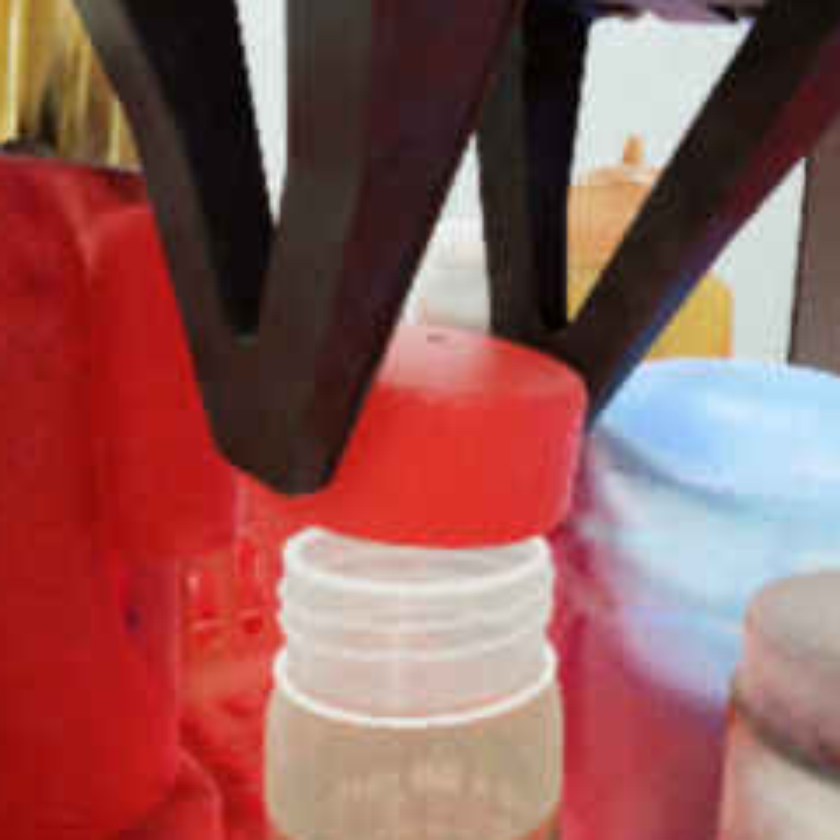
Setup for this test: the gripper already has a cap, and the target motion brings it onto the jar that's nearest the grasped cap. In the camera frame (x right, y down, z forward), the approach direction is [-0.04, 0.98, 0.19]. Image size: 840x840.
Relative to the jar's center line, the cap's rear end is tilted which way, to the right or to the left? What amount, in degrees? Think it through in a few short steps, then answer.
Leading end at (408, 477)
10 mm back along its center line: (418, 404)
If it were straight, that would be at (408, 401)
The difference has a component of 9.7 px to the right
At about 7.9 px/mm, that's 9.7 / 7.9 = 1.2 mm
Its rear end leans asin(1.2 / 10) = 7° that way, so its leading end points to the left
=> 7° right
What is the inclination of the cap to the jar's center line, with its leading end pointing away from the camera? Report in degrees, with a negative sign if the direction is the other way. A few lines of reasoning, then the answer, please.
If it were straight, the cap would be seen about 78° from end-on
It's seen about 70° from end-on
Its rear end leans 78 - 70 = 8° nearer to the camera, so its leading end points further from the camera
=> 8
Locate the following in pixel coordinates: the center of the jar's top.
(419, 542)
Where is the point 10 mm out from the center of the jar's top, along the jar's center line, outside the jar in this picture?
(420, 467)
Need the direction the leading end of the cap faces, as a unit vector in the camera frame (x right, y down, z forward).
[-0.18, 0.93, 0.31]
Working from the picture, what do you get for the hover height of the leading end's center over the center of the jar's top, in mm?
8.4
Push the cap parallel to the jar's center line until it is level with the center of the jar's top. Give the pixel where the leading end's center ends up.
(407, 538)
